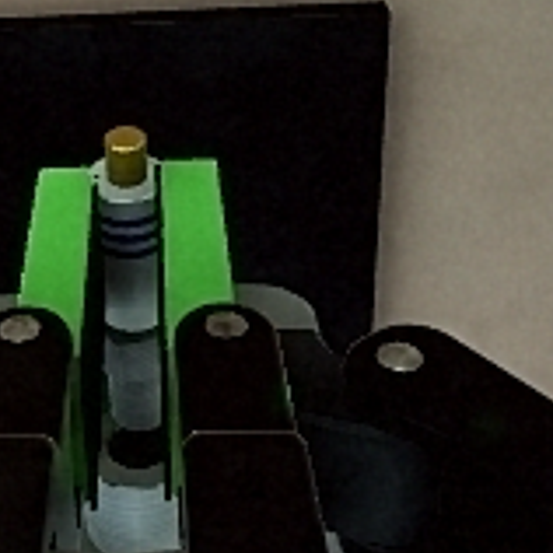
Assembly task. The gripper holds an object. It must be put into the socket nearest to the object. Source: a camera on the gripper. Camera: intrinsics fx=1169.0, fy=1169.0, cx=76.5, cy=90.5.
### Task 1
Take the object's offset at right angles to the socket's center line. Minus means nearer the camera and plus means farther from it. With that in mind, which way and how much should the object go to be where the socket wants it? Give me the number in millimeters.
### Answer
-4.7 mm

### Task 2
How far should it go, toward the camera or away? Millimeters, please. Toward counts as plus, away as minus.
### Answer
+4.7 mm

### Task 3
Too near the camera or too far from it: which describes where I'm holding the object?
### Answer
Too far from it.

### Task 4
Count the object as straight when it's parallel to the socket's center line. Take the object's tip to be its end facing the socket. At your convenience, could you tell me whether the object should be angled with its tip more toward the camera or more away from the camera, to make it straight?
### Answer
Toward
